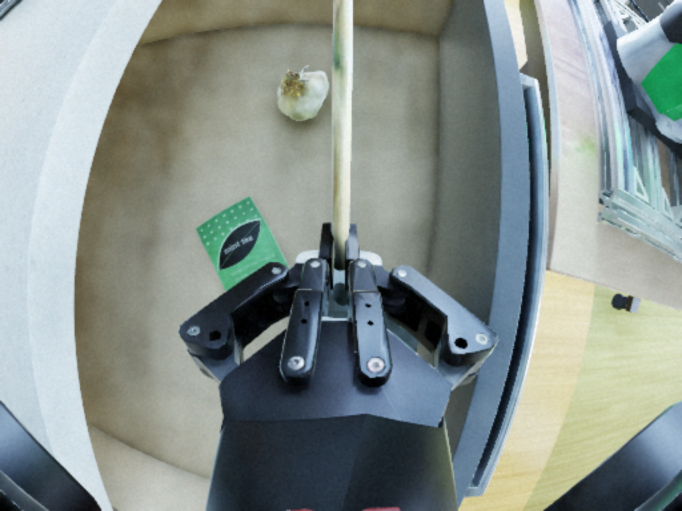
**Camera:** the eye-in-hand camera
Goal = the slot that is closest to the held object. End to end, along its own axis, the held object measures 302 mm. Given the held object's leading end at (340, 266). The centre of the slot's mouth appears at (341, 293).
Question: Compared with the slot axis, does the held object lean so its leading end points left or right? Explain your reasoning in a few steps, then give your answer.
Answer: Leading end at (340, 266)
50 mm back along its center line: (340, 181)
If it were straight, that would be at (346, 183)
The difference has a component of 6.4 px left
At about 1.85 px/mm, that's 6.4 / 1.85 = 3.5 mm
Its back end leans asin(3.5 / 50) = 4° that way, so its leading end points right
So: right
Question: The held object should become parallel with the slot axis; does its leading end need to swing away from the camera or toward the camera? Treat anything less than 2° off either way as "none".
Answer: away
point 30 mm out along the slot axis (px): (345, 250)
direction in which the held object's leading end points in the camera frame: [-0.01, 0.95, 0.32]
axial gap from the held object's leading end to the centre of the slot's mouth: 19.7 mm
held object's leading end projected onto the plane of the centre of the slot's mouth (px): (337, 293)
